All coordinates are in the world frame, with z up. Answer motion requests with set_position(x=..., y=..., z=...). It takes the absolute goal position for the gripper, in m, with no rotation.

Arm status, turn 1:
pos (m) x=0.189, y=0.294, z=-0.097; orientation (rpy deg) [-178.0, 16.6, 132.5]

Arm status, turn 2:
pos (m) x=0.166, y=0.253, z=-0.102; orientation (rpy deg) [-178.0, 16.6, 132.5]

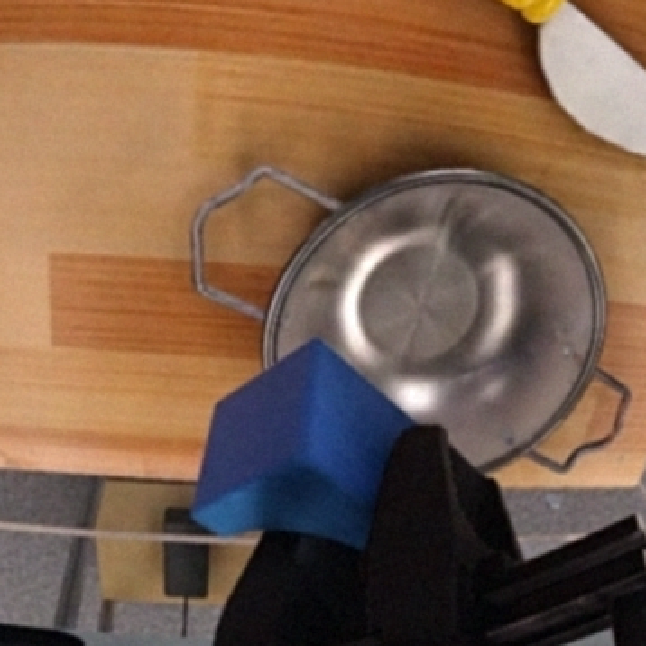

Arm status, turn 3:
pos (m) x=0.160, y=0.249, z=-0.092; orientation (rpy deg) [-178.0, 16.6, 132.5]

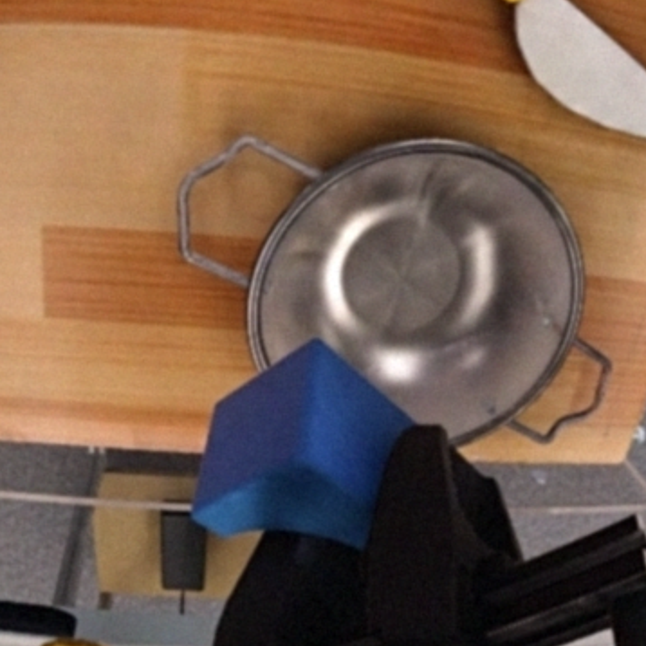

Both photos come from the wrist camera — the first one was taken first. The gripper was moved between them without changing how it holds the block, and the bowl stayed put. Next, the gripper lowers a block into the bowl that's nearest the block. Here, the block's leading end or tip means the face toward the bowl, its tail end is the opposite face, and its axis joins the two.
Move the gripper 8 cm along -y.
set_position(x=0.160, y=0.169, z=-0.092)

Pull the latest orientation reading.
[-178.0, 16.6, 132.5]

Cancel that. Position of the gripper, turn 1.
x=0.189, y=0.294, z=-0.097
